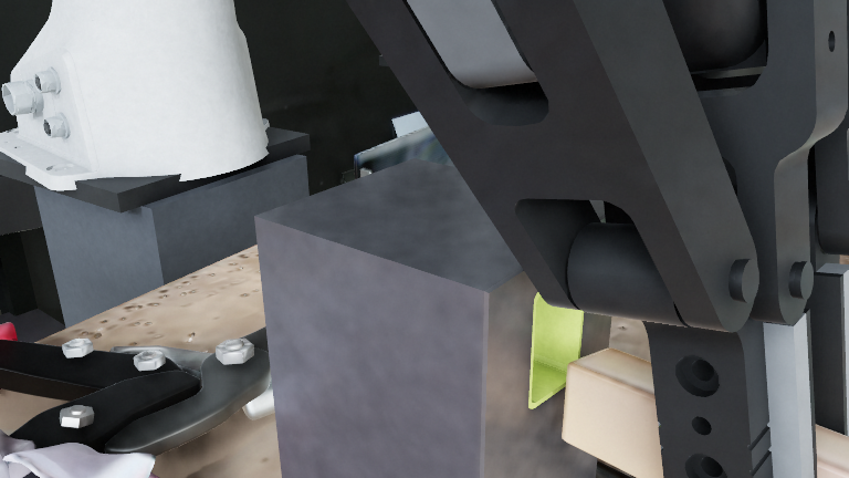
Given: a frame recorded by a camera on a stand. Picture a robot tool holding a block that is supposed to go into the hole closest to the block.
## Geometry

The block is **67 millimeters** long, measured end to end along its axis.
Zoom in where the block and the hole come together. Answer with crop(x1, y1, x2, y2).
crop(400, 178, 700, 478)
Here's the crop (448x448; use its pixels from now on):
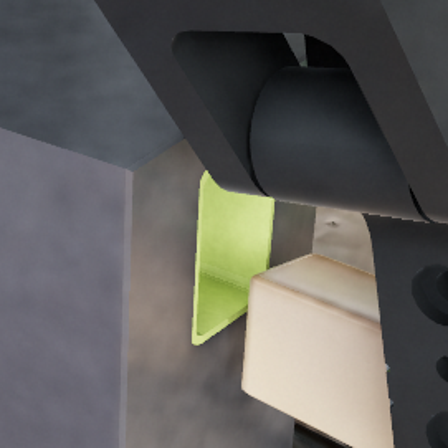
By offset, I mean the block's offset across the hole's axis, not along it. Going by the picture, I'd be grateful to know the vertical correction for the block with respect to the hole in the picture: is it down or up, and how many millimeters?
Up, 8.4 mm
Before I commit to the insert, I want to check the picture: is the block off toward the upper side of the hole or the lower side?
It's off toward the lower side in the picture.
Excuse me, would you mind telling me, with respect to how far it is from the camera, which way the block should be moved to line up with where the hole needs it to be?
Nearer the camera
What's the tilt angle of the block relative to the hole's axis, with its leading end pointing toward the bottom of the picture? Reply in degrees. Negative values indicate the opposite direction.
-2.8
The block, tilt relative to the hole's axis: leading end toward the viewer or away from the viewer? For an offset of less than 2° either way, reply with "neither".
away
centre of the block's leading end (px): (269, 319)
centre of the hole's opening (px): (236, 239)
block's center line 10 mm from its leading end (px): (336, 349)
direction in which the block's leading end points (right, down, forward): [-0.72, -0.25, 0.65]
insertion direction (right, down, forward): [-0.79, -0.23, 0.57]
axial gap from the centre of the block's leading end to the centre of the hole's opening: 5.4 mm
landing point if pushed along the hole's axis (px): (233, 305)
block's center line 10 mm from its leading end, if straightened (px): (339, 346)
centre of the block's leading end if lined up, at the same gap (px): (273, 252)
